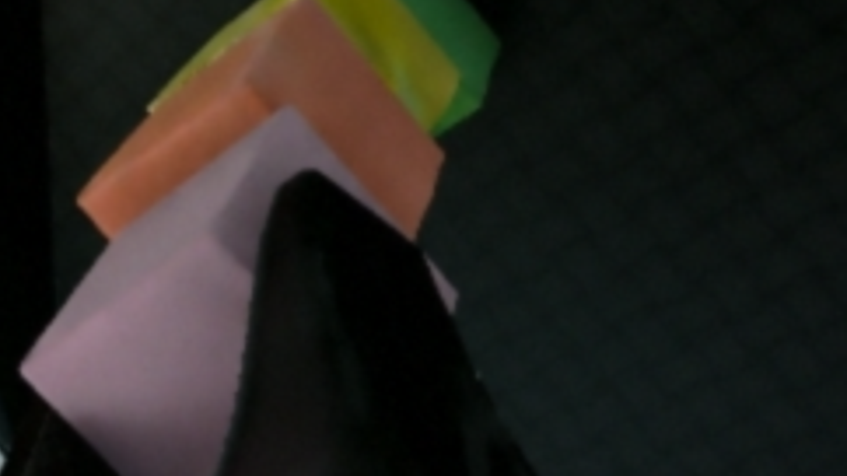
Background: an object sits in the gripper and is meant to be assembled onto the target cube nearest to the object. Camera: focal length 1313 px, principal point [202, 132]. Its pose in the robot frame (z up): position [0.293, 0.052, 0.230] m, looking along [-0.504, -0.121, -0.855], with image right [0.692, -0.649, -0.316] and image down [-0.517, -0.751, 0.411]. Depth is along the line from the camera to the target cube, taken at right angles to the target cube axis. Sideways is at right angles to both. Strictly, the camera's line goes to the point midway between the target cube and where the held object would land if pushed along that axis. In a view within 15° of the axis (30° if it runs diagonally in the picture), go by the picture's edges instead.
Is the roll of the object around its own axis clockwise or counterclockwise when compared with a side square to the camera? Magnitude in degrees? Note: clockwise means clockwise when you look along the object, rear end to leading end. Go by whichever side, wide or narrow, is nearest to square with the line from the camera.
Clockwise, 25°
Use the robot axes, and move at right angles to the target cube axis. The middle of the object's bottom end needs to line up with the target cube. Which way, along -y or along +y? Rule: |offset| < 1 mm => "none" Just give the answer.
+y
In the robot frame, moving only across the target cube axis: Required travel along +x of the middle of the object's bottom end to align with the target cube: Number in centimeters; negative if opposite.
-0.47
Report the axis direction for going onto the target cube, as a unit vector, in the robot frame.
[0.00, 0.00, -1.00]
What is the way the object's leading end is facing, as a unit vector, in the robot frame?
[-0.01, 0.02, -1.00]
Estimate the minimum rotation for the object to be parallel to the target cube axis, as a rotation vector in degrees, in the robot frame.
[-1, 0, 0]
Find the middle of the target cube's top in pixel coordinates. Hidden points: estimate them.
[233, 234]
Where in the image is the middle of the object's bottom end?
[282, 261]
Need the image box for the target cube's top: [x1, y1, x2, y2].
[70, 72, 409, 379]
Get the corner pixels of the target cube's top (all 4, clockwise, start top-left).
[70, 202], [240, 72], [409, 269], [227, 379]
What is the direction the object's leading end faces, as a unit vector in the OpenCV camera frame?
[0.30, -0.42, 0.86]
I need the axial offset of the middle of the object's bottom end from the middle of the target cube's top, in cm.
0.26 cm
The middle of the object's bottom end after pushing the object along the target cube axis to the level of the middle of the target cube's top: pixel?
[287, 252]
